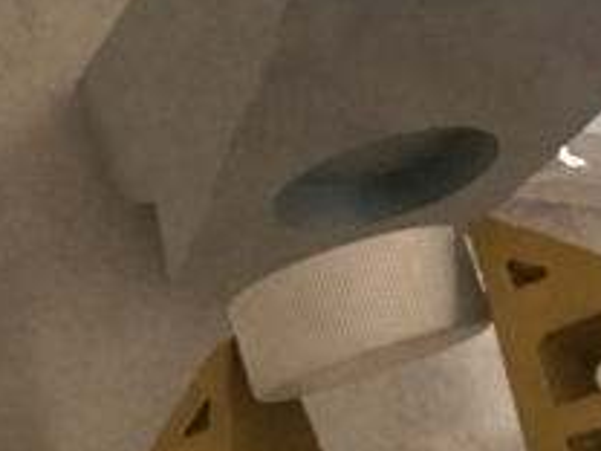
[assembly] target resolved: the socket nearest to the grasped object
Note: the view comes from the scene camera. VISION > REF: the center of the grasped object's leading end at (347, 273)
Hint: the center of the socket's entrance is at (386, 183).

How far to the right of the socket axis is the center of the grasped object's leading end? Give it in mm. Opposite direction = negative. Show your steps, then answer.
Leading end at (347, 273), socket at (386, 183)
Gap along the axis ≈ 12.3 mm
Pushed straight in, it lands at (325, 196)
Its miss has a component of 62.3 px left
Scale that way ≈ 6.52 px/mm
Offset = 62.3 / 6.52 = 9.6 mm
Final answer: -9.6

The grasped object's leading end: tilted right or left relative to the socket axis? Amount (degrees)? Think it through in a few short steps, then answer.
Leading end at (347, 273)
10 mm back along its center line: (368, 339)
If it were straight, that would be at (365, 340)
The difference has a component of 3.0 px right
At about 7.02 px/mm, that's 3.0 / 7.02 = 0.4 mm
Its tail end leans asin(0.4 / 10) = 2° that way, so its leading end points left
Final answer: left, 2°

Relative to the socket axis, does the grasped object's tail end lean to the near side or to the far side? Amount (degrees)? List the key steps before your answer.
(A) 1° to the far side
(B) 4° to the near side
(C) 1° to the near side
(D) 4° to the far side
If it were straight, the grasped object would be seen about 75° from end-on
It's seen about 79° from end-on
Its tail end leans 79 - 75 = 4° to the far side, so its leading end points to the near side
Final answer: D
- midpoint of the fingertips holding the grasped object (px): (360, 287)
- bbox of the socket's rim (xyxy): [271, 126, 500, 229]
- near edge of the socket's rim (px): (378, 139)
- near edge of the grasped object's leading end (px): (335, 248)
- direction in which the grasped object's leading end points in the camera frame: [-0.29, -0.88, 0.37]
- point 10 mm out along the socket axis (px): (405, 243)
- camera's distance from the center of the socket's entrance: 14.1 cm
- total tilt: 4°
